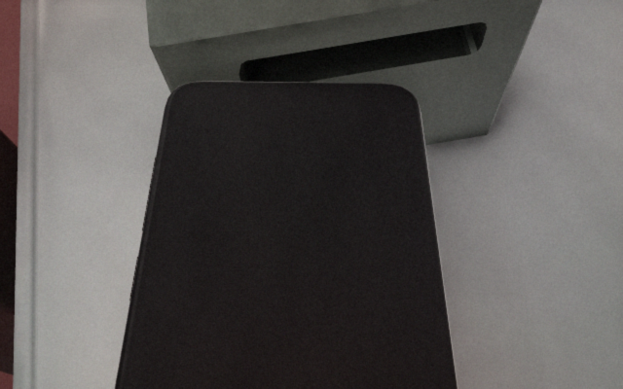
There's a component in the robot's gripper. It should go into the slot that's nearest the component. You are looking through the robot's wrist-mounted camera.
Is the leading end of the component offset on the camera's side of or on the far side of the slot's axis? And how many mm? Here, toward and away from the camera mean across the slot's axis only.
12.2 mm to the camera's side

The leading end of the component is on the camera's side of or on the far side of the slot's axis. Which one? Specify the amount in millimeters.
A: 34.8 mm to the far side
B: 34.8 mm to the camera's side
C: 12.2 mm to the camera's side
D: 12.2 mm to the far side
C

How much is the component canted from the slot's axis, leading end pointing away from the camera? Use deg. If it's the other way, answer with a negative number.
14

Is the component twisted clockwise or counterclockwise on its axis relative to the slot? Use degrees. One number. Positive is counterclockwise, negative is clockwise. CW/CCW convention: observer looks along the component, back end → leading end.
-5

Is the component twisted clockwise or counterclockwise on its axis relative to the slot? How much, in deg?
5 deg clockwise

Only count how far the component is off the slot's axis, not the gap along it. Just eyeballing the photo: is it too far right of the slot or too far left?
It's too far left.

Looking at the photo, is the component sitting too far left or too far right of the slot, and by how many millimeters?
Too far left, 23.4 mm

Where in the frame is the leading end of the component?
(292, 91)

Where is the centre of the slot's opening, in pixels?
(362, 57)

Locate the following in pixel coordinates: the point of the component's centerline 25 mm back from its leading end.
(291, 155)

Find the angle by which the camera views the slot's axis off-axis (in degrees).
56

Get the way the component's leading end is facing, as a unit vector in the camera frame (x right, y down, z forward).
[-0.01, -0.80, 0.59]

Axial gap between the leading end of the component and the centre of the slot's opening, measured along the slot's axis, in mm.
14.8 mm

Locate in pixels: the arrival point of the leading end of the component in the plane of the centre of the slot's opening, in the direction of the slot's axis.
(285, 51)
